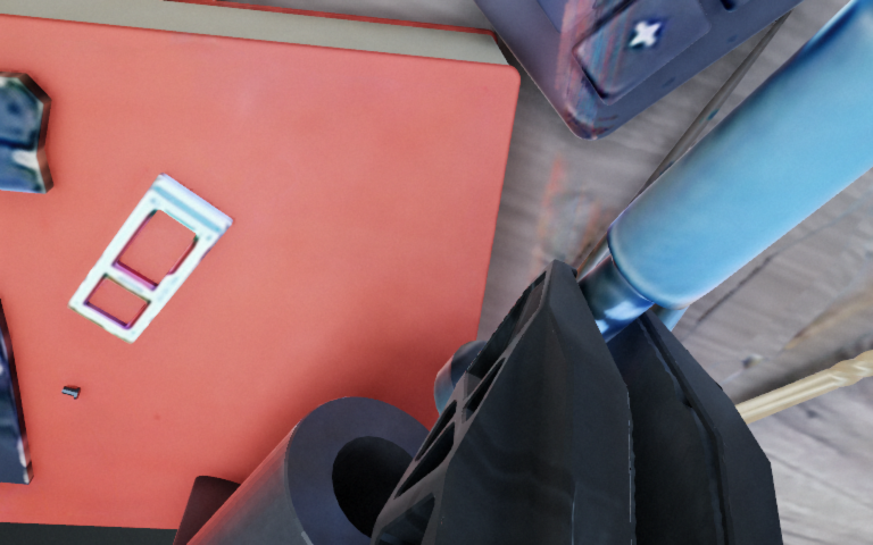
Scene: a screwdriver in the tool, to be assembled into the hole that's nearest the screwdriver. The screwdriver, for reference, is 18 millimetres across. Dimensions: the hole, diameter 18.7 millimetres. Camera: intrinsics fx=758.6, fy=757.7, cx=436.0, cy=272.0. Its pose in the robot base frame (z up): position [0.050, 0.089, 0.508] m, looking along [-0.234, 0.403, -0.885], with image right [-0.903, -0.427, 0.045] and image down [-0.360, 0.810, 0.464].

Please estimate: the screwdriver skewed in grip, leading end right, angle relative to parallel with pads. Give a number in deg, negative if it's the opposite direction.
-2

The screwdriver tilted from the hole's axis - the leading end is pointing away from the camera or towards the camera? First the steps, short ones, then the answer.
Leading end at [479, 406]
50 mm back along its center line: [721, 207]
If it were straight, that would be at [724, 196]
The difference has a component of 8.2 px towards the camera
At about 2.44 px/mm, that's 8.2 / 2.44 = 3.4 mm
Its back end leans asin(3.4 / 50) = 4° that way, so its leading end points away from the camera
Final answer: Away

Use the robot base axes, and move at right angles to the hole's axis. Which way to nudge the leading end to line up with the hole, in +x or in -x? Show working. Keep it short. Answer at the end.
Move down in the image ≈ -0.2 mm, along [-0.81, 0.26, 0.52]
Move away from the camera ≈ -10.0 mm, along [-0.57, -0.11, -0.82]
x: -0.2 × -0.81 + -10.0 × -0.57 = 5.9 mm
Final answer: +x

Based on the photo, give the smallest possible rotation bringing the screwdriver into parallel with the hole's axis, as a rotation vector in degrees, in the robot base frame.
[4, -1, -1]

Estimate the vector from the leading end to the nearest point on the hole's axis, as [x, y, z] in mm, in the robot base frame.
[5.8, 1.1, 8.1]

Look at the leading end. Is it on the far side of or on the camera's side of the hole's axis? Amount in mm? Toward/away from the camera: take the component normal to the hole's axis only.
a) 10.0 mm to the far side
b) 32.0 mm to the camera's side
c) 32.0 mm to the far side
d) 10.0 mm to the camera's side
a

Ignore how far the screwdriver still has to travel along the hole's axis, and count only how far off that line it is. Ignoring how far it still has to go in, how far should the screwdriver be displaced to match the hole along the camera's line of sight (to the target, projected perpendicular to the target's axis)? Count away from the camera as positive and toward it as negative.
-10.0 mm

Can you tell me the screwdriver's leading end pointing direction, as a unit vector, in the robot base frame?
[0.13, 0.94, -0.30]

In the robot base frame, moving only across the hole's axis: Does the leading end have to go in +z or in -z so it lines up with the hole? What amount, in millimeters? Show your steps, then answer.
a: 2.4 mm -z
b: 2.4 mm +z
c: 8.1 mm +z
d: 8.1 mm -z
Move down in the image ≈ -0.2 mm, along [-0.81, 0.26, 0.52]
Move away from the camera ≈ -10.0 mm, along [-0.57, -0.11, -0.82]
z: -0.2 × 0.52 + -10.0 × -0.82 = 8.1 mm
Final answer: c

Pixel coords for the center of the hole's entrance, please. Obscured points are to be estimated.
[383, 488]

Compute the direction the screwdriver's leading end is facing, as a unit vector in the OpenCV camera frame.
[-0.53, 0.58, 0.62]

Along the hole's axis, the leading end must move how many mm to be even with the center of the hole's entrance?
17.9 mm

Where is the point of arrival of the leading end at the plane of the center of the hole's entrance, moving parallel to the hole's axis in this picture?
[418, 459]
